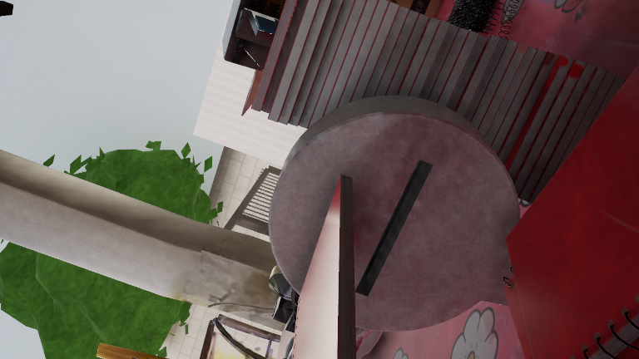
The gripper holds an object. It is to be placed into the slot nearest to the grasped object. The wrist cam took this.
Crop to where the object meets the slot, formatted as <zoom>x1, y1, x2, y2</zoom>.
<zoom>230, 29, 560, 359</zoom>
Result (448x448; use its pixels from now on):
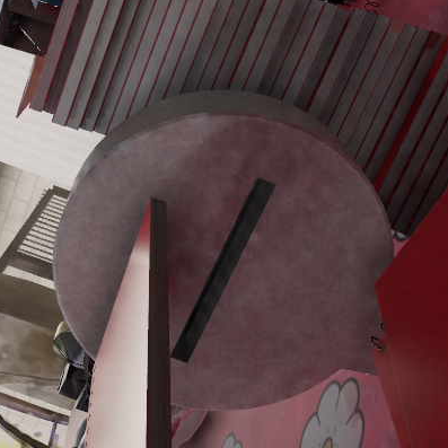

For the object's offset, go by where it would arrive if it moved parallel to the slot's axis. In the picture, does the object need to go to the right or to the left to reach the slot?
It needs to go to the right.

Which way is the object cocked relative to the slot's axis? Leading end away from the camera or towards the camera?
Towards

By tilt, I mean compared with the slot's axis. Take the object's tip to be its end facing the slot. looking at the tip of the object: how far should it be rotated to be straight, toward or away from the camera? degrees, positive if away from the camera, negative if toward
+6°

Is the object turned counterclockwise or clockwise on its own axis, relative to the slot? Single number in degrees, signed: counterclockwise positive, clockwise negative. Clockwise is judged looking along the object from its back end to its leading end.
+5

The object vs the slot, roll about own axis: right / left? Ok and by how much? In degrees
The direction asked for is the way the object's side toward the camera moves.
Left, 5°

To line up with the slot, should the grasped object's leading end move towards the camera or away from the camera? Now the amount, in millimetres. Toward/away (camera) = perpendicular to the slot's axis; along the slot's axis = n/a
Towards, 3.1 mm
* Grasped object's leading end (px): (127, 290)
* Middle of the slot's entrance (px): (219, 275)
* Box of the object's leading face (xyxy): [93, 197, 166, 370]
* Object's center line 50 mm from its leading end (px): (121, 387)
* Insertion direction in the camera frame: [0.07, -0.39, 0.92]
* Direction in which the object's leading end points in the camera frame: [0.04, -0.49, 0.87]
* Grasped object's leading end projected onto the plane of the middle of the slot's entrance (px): (128, 281)
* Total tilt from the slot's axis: 6°
